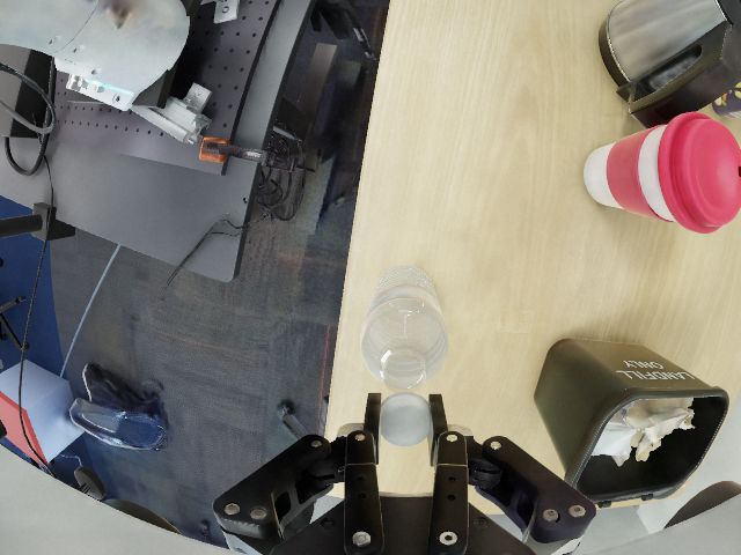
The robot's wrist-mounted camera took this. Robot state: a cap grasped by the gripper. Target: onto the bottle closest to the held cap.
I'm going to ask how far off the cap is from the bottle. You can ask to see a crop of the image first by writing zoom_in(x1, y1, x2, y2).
zoom_in(340, 300, 500, 460)
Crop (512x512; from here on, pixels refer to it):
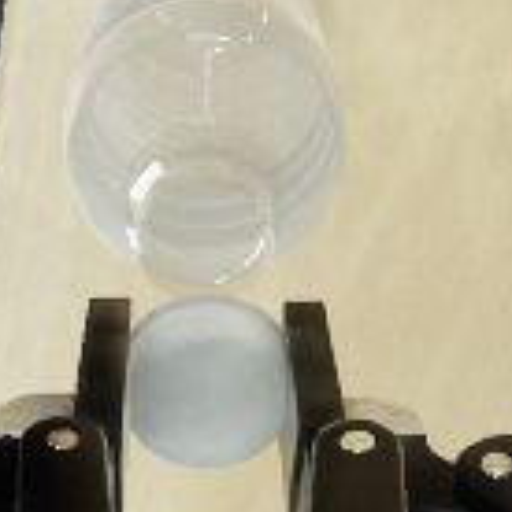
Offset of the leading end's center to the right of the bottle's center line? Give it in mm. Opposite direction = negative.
0.7
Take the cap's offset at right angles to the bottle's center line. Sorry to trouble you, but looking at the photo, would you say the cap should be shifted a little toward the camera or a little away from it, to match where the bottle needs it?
toward
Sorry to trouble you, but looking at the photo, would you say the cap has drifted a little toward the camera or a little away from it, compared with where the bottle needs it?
away
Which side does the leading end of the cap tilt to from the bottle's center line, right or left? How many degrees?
1° left
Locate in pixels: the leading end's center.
x=206, y=367
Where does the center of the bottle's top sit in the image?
x=204, y=228
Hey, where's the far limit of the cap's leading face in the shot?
x=205, y=437
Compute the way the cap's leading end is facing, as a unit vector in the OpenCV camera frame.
[0.08, -0.16, 0.98]
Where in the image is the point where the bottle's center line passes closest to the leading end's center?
x=203, y=314
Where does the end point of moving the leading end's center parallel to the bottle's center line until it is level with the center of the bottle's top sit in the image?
x=207, y=276
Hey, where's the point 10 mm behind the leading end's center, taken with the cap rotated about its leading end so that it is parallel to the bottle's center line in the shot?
x=206, y=402
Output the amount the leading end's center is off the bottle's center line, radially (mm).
10.9
